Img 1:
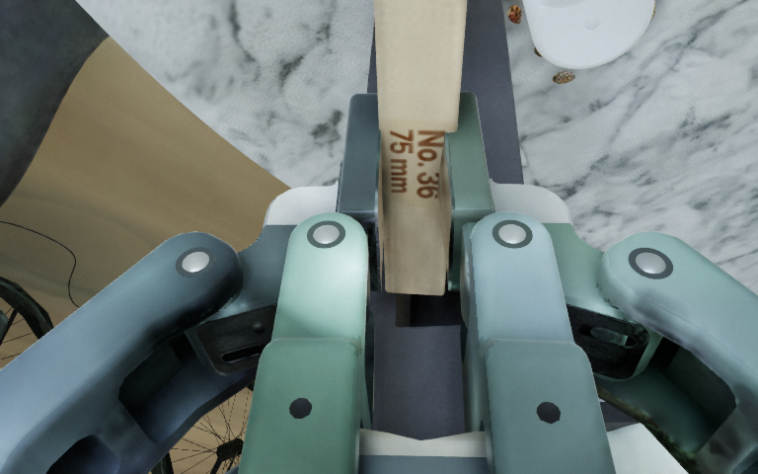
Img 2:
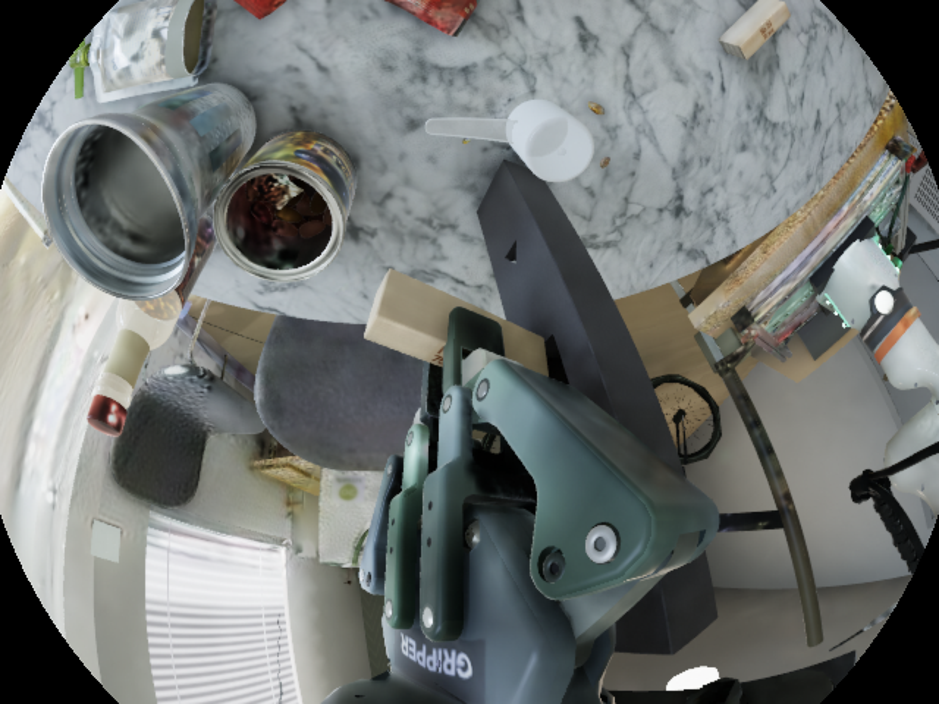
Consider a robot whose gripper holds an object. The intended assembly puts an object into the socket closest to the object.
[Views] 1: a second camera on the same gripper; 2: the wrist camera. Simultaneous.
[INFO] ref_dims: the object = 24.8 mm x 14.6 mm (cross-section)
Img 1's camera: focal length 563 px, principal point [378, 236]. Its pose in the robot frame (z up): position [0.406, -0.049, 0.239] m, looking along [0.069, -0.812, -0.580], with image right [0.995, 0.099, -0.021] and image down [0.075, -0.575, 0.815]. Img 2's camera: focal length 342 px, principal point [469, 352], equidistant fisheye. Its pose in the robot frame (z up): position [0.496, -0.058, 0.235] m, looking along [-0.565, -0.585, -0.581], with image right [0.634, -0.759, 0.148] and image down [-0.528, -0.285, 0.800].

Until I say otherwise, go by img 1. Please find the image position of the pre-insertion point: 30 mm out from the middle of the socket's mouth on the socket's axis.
[413, 207]
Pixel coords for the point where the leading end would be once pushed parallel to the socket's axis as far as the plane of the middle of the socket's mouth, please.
[419, 267]
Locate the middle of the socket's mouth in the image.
[430, 277]
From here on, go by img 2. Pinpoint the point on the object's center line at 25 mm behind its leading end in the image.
[490, 348]
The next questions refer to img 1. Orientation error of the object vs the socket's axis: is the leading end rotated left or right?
Left
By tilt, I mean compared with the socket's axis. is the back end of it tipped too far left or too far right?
right
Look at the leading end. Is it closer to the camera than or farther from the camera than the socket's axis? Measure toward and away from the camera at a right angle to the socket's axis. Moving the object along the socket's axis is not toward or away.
Farther
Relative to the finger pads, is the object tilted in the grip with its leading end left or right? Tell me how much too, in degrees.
0 deg
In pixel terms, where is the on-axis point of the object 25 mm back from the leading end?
[418, 185]
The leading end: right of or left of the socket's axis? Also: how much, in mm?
2.2 mm left
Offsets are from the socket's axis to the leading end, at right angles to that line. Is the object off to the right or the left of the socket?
It's off to the left.
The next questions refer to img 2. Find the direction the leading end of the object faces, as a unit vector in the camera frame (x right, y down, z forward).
[0.85, 0.34, 0.40]
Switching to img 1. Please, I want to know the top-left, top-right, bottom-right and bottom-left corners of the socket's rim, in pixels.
[399, 235], [463, 231], [467, 324], [394, 327]
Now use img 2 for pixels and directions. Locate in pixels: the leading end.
[536, 367]
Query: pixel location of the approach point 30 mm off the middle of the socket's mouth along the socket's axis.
[489, 364]
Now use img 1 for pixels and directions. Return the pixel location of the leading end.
[417, 258]
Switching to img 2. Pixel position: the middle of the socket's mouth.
[550, 371]
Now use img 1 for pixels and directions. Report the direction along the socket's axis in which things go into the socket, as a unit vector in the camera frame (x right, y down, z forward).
[0.20, 0.57, 0.80]
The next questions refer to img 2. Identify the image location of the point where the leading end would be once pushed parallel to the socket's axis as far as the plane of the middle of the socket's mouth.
[544, 368]
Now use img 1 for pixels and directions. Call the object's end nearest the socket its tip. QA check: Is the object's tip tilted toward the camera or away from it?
The tip is tilted 7° toward the camera.
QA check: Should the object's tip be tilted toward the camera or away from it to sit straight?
The tip should be tilted 7° away from the camera.
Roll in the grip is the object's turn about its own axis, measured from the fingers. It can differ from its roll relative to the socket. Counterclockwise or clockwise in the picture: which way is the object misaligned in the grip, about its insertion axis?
clockwise
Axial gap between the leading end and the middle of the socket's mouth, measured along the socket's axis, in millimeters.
4.4 mm
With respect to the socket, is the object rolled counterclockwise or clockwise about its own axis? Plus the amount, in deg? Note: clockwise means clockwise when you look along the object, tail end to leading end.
1 deg clockwise
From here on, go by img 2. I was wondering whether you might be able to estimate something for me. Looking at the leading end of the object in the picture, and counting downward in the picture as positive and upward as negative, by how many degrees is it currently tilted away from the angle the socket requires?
+13°
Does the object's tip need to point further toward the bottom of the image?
No
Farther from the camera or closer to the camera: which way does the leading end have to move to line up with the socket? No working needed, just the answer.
Closer
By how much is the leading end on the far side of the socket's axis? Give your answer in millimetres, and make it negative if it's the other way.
4.3
